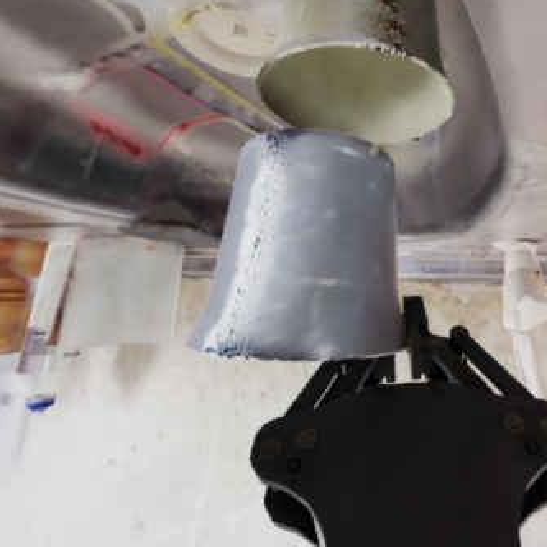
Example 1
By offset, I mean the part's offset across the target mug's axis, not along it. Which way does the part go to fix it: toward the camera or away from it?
Toward the camera, 11.2 mm.
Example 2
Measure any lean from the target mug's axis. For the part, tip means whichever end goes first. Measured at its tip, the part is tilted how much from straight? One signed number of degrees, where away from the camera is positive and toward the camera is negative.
-2°
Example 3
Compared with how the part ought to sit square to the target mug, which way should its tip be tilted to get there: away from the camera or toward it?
Away from the camera
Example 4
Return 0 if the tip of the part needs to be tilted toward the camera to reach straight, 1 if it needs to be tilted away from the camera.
1
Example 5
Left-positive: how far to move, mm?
-15.0 mm
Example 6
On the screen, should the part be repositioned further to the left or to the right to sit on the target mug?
It should be repositioned further to the right.
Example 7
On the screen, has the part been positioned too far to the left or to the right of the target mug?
It has been positioned too far to the left.
